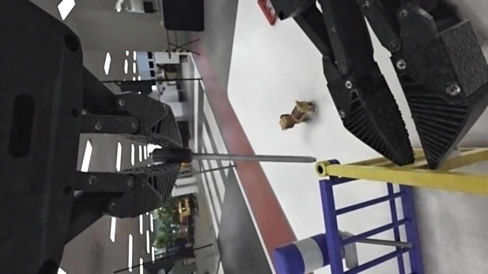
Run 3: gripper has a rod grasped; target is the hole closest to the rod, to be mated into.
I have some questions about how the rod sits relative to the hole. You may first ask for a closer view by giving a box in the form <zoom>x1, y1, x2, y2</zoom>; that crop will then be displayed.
<zoom>260, 120, 360, 220</zoom>
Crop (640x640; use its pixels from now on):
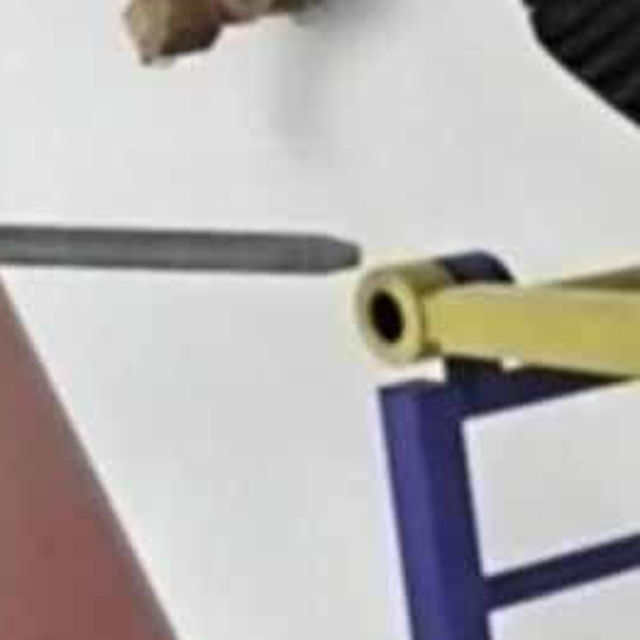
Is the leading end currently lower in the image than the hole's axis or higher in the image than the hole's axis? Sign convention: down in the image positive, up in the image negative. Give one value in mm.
-8.9
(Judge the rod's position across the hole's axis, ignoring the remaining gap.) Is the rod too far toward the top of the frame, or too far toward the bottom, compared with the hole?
Too far toward the top
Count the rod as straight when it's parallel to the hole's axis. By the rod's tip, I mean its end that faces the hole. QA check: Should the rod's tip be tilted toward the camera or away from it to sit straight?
The tip should be tilted 20° away from the camera.
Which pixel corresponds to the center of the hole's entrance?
[385, 317]
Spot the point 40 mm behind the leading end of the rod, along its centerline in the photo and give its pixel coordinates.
[66, 246]
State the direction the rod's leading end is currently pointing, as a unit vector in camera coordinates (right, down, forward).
[1.00, 0.03, -0.04]
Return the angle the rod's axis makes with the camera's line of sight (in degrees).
74 degrees
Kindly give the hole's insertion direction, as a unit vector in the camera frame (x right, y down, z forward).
[0.93, -0.11, 0.34]
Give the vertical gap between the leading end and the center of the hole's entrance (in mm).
3.2 mm
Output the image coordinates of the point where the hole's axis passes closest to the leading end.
[366, 321]
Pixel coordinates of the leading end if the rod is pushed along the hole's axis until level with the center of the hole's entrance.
[377, 252]
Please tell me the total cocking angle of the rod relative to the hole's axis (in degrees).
24 degrees
